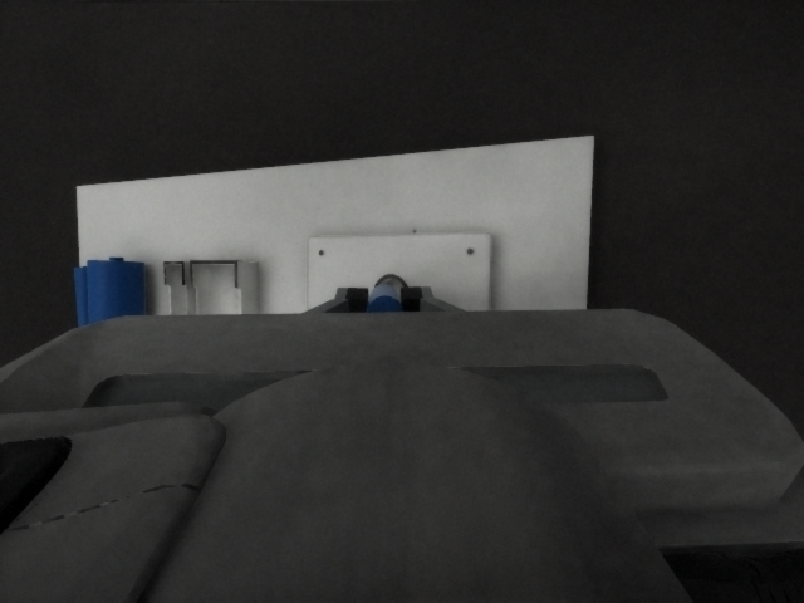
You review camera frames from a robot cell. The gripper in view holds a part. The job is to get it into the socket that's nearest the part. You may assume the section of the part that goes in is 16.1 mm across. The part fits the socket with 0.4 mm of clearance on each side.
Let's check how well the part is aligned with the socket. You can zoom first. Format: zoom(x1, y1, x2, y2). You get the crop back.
zoom(310, 220, 450, 360)
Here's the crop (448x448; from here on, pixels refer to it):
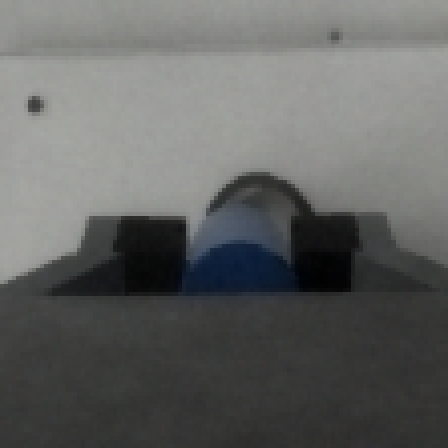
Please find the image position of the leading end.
(238, 250)
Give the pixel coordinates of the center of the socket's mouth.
(258, 234)
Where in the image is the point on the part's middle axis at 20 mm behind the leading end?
(238, 269)
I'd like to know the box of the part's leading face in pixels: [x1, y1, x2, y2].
[191, 204, 285, 296]
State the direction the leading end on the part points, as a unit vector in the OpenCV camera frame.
[-0.05, -0.15, 0.99]
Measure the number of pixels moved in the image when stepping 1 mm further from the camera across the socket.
5.2
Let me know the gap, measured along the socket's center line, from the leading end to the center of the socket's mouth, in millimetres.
9.7
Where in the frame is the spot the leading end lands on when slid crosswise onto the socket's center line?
(239, 236)
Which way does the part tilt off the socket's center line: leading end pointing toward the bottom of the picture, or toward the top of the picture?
Up
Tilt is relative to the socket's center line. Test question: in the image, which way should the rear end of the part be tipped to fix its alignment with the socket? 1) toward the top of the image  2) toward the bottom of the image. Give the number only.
1
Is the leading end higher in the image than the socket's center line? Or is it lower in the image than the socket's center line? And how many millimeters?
2.4 mm lower
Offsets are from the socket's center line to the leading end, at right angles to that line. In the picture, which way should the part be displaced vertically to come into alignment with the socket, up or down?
Up
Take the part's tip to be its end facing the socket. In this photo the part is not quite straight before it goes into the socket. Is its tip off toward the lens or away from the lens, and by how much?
Away from the lens, 21°
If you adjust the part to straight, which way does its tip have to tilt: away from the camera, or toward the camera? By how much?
Toward the camera, 21 degrees
